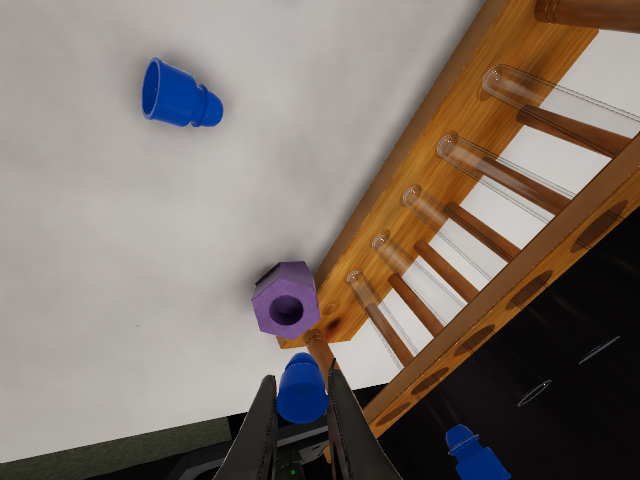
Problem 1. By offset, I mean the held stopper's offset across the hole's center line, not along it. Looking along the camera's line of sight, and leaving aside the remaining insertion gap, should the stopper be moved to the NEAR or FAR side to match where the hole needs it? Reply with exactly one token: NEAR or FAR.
FAR
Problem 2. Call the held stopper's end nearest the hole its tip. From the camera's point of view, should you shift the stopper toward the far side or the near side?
The far side
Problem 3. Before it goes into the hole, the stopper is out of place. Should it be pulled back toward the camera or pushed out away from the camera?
Pushed out
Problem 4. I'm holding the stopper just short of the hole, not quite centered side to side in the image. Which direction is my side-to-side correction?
Leftward.
